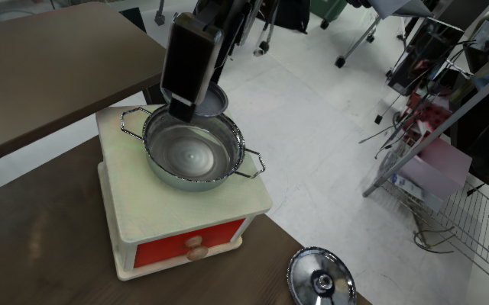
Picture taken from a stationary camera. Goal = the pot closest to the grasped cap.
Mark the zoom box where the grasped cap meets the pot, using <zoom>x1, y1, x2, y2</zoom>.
<zoom>120, 20, 310, 210</zoom>
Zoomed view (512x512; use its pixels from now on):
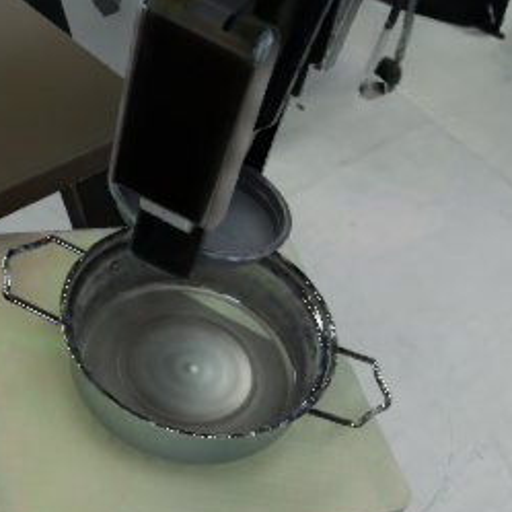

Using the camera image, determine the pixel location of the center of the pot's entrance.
[205, 319]

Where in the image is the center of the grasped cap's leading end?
[197, 214]

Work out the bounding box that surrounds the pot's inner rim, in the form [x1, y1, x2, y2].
[65, 222, 333, 432]

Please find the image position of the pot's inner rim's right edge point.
[333, 358]

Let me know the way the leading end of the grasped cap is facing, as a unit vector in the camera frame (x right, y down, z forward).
[-0.37, 0.69, 0.63]

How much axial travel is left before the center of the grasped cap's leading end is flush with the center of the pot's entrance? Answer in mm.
19.0 mm

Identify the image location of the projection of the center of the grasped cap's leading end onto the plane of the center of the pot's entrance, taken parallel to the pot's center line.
[187, 251]

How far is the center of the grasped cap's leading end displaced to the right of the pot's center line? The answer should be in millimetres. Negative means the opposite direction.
-13.7

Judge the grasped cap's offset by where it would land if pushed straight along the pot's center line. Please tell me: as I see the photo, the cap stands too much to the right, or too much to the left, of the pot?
Too much to the left

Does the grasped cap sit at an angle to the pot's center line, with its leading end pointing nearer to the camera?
yes

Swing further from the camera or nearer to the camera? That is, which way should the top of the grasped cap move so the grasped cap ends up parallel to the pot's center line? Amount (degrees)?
nearer, 7.9°

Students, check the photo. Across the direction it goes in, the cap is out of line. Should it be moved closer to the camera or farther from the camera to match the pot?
Closer
